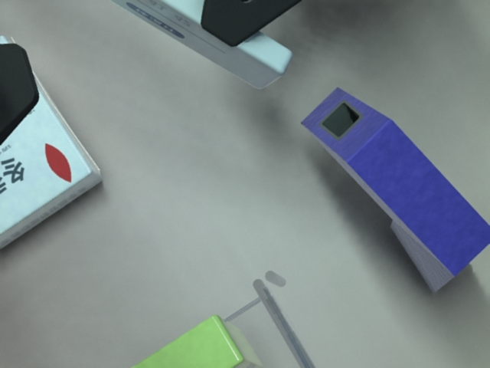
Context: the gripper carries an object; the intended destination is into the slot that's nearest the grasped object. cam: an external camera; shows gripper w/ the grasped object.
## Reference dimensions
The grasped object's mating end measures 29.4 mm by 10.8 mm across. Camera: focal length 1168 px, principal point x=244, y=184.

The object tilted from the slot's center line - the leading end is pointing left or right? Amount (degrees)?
right, 15 deg
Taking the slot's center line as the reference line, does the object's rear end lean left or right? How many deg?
left, 15 deg
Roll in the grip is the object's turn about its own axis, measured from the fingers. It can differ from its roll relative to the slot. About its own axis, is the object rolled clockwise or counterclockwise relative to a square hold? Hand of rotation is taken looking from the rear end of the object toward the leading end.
counterclockwise
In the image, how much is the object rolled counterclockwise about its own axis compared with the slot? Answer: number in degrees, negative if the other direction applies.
21
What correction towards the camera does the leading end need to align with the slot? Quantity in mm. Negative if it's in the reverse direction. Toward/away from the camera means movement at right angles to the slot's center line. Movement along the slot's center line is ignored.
0
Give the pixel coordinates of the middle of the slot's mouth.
x=341, y=119
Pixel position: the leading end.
x=279, y=72
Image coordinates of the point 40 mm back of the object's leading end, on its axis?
x=184, y=14
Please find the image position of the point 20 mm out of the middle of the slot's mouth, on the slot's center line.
x=304, y=80
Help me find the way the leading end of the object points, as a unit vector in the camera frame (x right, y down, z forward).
[0.84, 0.49, 0.23]
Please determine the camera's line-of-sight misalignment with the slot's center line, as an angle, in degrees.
74 deg
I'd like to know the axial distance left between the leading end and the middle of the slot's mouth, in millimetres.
29 mm
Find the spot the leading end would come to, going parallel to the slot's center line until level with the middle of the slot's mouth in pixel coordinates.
x=331, y=128
